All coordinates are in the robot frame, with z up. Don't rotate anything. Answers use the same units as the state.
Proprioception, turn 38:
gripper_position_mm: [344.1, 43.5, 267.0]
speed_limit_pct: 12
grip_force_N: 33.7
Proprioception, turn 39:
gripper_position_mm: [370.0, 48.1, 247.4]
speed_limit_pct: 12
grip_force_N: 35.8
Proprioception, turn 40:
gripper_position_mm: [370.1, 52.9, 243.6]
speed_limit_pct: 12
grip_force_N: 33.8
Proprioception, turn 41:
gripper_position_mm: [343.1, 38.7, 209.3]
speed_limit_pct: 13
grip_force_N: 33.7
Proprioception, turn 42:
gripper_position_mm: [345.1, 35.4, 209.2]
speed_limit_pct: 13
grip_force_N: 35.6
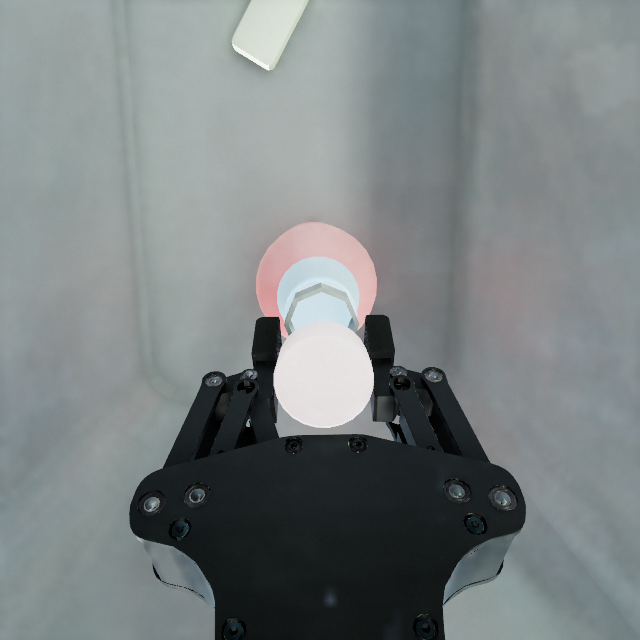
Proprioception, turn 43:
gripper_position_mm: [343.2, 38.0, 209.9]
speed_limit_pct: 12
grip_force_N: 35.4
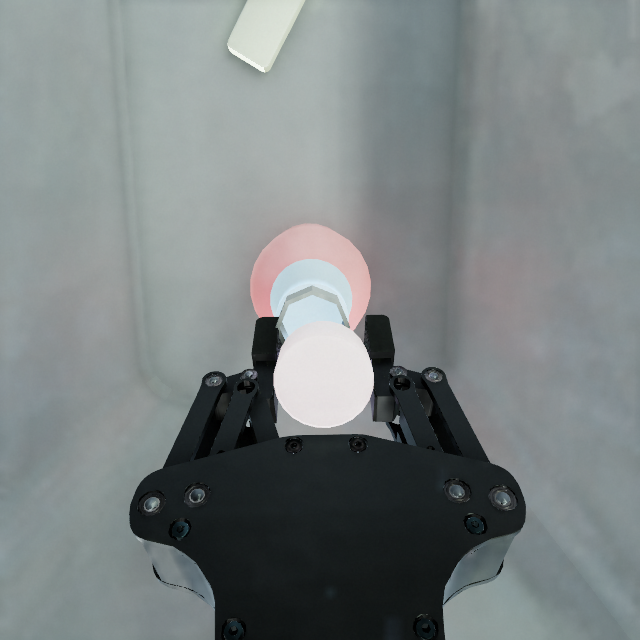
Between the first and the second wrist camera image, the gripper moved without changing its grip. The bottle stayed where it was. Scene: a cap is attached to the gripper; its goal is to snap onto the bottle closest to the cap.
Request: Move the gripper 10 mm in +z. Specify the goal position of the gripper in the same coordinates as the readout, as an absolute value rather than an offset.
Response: [343.2, 38.0, 219.9]
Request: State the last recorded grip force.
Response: 35.4 N
